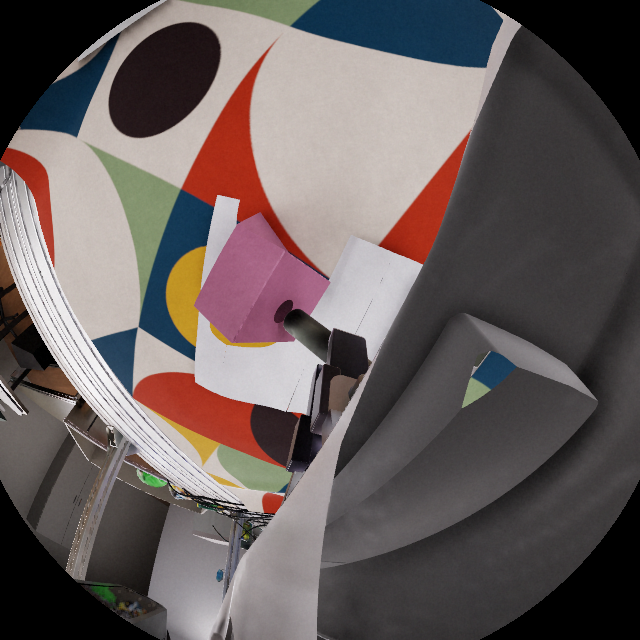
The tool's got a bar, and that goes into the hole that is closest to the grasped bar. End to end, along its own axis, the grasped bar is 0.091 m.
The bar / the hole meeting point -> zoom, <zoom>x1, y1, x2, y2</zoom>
<zoom>240, 270, 340, 370</zoom>
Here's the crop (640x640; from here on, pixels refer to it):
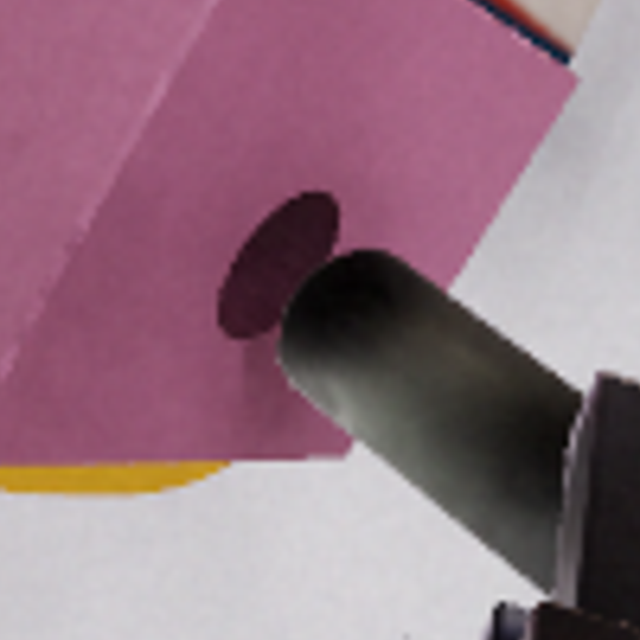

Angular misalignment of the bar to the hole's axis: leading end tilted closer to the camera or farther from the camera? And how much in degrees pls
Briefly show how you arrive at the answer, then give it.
If it were straight, the bar would be seen about 65° from end-on
It's seen about 56° from end-on
Its back end leans 65 - 56 = 9° closer to the camera, so its leading end points farther from the camera
Final answer: Farther, 9 degrees

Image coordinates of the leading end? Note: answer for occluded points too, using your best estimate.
[317, 298]

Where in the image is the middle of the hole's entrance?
[280, 266]

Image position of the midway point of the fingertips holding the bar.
[631, 550]

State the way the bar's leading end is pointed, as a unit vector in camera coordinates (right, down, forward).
[-0.71, -0.52, 0.47]

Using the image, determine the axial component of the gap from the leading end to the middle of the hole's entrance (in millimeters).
4.2 mm

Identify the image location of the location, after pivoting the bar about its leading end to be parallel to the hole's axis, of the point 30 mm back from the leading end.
[571, 481]

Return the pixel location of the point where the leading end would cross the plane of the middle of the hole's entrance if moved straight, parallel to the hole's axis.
[284, 275]

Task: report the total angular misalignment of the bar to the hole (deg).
9 degrees
